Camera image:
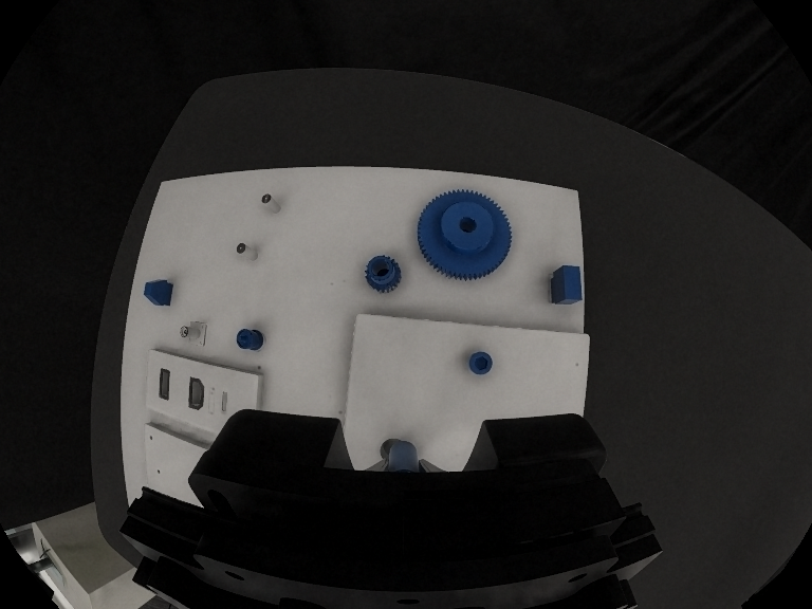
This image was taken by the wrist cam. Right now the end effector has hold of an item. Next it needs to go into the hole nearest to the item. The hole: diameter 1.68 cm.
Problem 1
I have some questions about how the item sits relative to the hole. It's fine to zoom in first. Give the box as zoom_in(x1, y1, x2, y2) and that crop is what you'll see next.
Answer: zoom_in(340, 420, 450, 530)
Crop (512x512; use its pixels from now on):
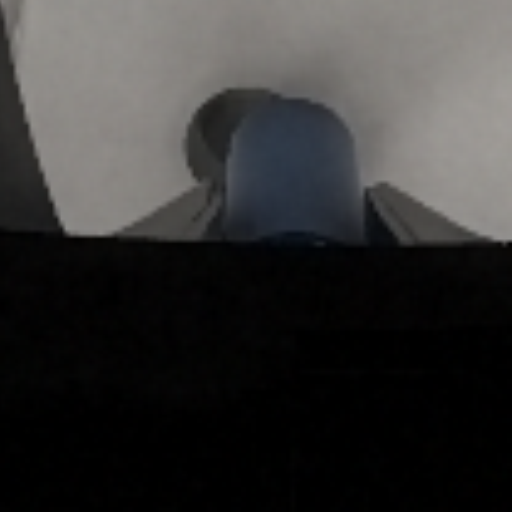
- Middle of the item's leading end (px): (292, 155)
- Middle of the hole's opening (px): (249, 148)
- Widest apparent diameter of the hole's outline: 130 px
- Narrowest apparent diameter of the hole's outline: 118 px
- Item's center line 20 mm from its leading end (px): (293, 206)
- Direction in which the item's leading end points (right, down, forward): [-0.01, 0.16, 0.99]
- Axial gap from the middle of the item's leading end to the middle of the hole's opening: 2.0 mm
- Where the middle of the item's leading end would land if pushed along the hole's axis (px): (293, 151)
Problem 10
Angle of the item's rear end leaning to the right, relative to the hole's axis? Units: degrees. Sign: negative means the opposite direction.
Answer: 4
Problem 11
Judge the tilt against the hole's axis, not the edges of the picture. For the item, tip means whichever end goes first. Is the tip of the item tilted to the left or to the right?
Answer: The tip is tilted to the left.
